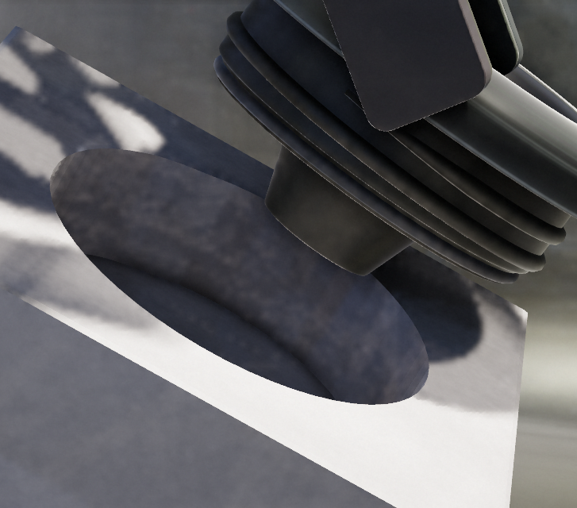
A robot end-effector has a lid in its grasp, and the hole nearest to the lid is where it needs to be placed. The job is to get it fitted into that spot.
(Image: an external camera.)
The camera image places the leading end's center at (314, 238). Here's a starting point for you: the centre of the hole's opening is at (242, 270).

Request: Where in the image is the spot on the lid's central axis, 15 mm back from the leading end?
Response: (360, 175)
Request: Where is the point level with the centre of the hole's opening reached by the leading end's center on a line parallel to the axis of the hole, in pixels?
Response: (307, 251)
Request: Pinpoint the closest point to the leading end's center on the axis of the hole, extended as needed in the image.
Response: (250, 256)
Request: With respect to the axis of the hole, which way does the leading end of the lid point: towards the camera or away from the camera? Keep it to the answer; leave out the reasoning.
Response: Towards
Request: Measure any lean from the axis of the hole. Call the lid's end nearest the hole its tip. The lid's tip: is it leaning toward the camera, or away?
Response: toward
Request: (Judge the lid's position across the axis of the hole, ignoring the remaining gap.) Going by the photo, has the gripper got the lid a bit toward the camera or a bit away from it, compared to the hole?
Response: A bit away from the camera, 25 mm.
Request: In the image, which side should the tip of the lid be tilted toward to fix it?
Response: Right
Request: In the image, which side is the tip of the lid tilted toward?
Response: Left
